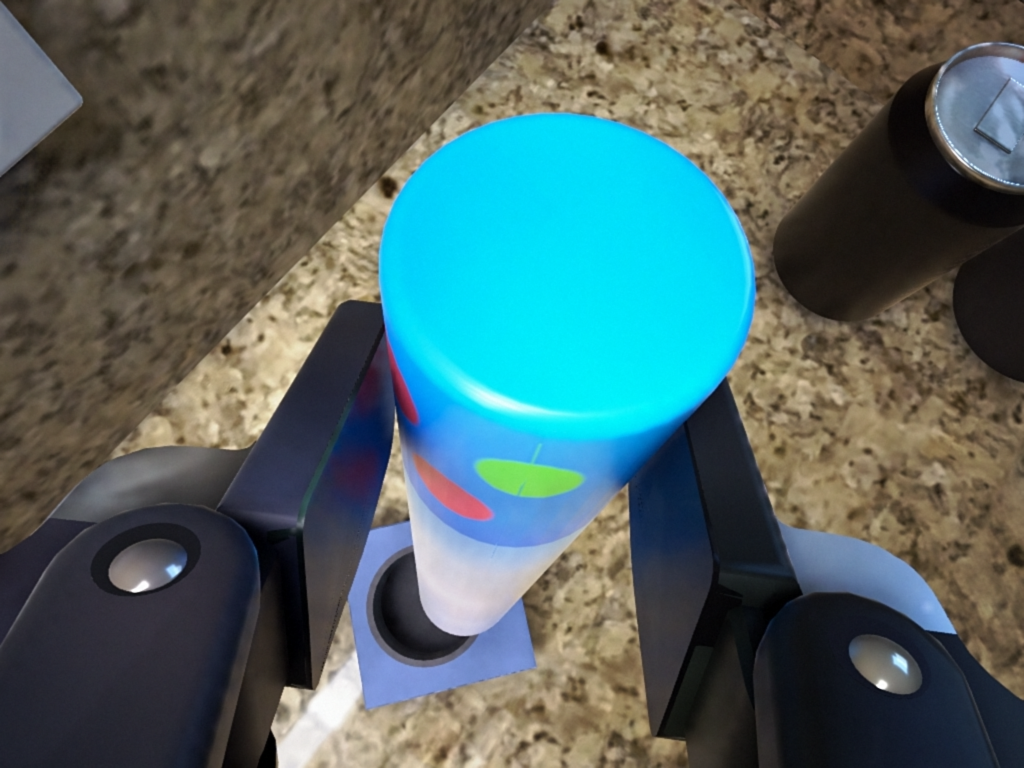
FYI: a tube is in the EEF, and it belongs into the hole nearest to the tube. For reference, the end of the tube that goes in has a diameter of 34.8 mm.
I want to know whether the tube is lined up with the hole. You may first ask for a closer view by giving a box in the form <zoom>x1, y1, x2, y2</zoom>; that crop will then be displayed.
<zoom>340, 430, 640, 730</zoom>
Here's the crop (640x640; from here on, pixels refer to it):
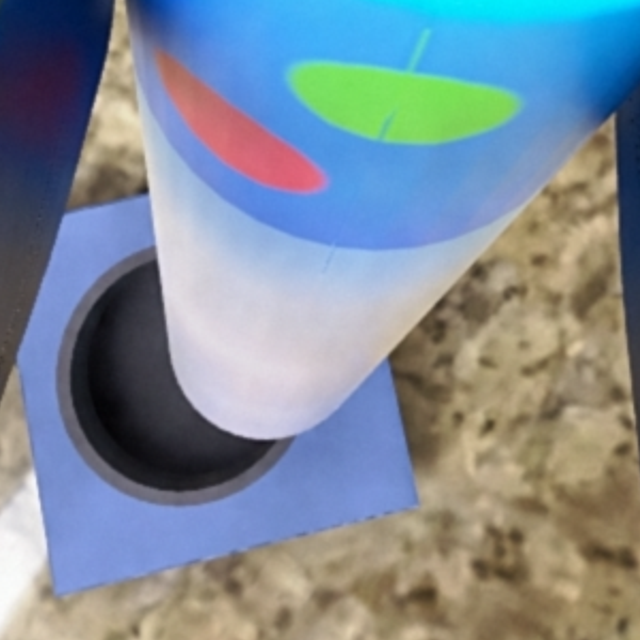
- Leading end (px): (268, 336)
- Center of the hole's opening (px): (185, 370)
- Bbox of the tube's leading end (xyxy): [169, 237, 365, 439]
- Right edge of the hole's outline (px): (300, 370)
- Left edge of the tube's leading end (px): (169, 335)
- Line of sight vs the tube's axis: 7 degrees
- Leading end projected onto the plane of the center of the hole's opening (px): (268, 335)
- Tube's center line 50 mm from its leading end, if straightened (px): (263, 348)

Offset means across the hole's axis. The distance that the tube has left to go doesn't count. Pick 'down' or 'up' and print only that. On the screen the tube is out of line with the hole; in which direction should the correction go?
down

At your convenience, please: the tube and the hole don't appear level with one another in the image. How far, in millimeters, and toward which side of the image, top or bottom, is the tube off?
Toward the top, 6.0 mm

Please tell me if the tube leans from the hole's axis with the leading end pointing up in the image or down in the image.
Down

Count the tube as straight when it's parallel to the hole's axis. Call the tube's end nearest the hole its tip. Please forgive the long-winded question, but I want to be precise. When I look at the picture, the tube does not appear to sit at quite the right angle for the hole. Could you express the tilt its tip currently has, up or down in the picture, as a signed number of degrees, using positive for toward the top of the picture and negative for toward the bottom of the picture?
-9°

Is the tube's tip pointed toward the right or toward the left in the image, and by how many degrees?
Toward the left, 2°
